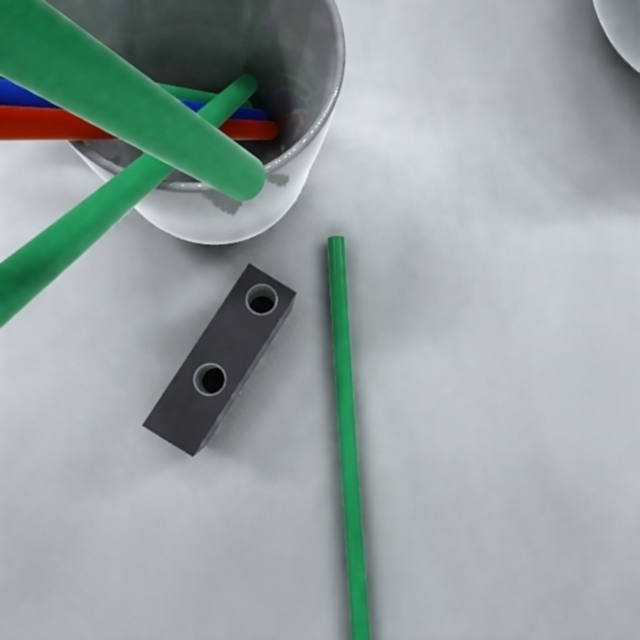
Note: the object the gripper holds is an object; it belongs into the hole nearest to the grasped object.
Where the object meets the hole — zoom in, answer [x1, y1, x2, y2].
[60, 30, 410, 380]
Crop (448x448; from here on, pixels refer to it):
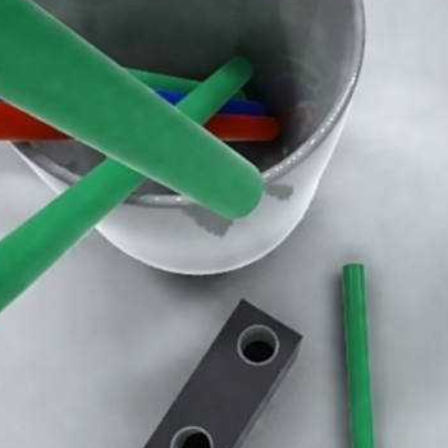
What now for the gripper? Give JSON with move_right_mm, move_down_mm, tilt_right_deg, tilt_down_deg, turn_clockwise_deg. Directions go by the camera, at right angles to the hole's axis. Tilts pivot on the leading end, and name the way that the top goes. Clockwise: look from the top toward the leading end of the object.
{"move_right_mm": 2.0, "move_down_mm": 0.8, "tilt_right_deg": 25, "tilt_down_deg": -5, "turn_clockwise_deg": 0}
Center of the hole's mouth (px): (258, 344)
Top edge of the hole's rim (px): (258, 326)
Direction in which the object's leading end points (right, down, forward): [0.32, 0.04, 0.95]
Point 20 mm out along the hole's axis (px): (257, 331)
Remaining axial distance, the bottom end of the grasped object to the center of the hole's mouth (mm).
Unclear when looking along the axis: roughly 97 to 119 mm. A look from the side would help.
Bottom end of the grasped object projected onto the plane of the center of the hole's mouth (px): (251, 342)
